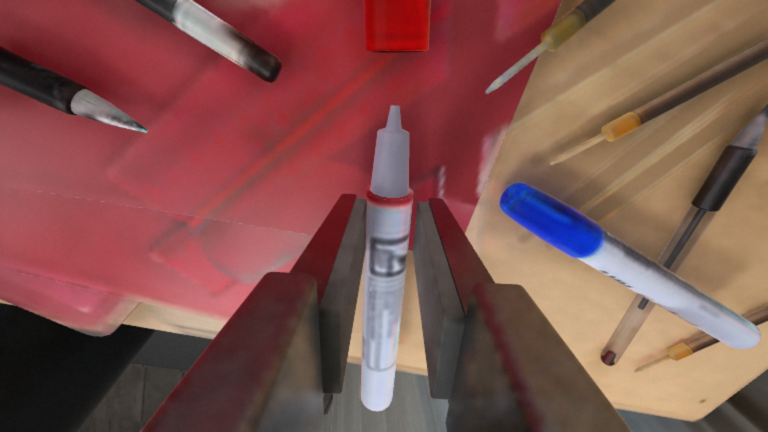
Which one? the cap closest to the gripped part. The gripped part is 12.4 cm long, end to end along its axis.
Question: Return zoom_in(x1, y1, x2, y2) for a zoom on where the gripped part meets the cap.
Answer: zoom_in(300, 20, 490, 210)
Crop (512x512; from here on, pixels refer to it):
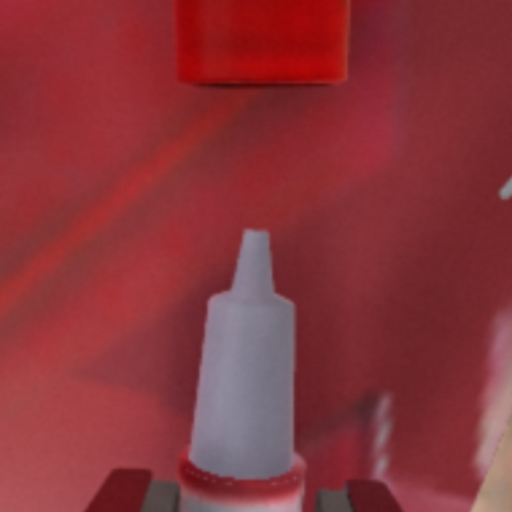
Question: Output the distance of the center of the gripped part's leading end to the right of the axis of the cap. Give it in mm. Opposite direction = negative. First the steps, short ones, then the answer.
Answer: Leading end at [256, 231], cap at [260, 85]
Gap along the axis ≈ 12.8 mm
Pushed straight in, it lands at [258, 84]
Its miss has a component of 2.3 px to the left
Scale that way ≈ 10.68 px/mm
Offset = 2.3 / 10.68 = 0.2 mm
Final answer: -0.2
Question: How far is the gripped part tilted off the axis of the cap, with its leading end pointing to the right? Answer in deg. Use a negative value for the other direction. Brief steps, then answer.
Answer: Leading end at [256, 231]
30 mm back along its center line: [236, 504]
If it were straight, that would be at [253, 502]
The difference has a component of 17.3 px to the left
At about 8.56 px/mm, that's 17.3 / 8.56 = 2.0 mm
Its tail end leans asin(2.0 / 30) = 4° that way, so its leading end points to the right
Final answer: 4
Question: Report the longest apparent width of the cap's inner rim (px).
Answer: 144 px
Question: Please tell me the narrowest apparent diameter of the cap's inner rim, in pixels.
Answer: 5 px
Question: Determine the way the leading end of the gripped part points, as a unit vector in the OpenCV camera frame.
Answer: [0.06, -0.90, -0.43]
